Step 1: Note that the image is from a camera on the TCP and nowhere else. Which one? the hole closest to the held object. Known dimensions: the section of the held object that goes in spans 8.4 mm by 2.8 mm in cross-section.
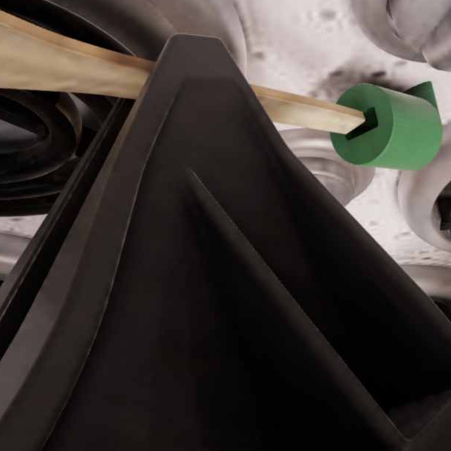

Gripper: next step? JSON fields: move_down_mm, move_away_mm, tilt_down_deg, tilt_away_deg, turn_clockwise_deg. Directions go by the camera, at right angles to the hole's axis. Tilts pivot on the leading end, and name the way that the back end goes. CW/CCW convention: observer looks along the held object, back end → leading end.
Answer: {"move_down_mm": -0.2, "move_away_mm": 0.2, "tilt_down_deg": 0, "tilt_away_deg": 0, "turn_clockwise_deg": 8}
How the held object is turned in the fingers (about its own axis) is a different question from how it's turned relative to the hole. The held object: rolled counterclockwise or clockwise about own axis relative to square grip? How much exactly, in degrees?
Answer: Counterclockwise, 1 degree
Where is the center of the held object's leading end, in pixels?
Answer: (353,123)
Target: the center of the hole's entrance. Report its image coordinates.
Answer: (360,123)
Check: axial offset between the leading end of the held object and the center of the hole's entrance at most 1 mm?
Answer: No
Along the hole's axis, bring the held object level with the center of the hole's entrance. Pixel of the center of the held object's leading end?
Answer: (360,124)
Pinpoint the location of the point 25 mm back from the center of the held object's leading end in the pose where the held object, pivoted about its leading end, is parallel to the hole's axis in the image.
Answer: (285,110)
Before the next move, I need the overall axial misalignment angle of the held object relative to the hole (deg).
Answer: 0 degrees
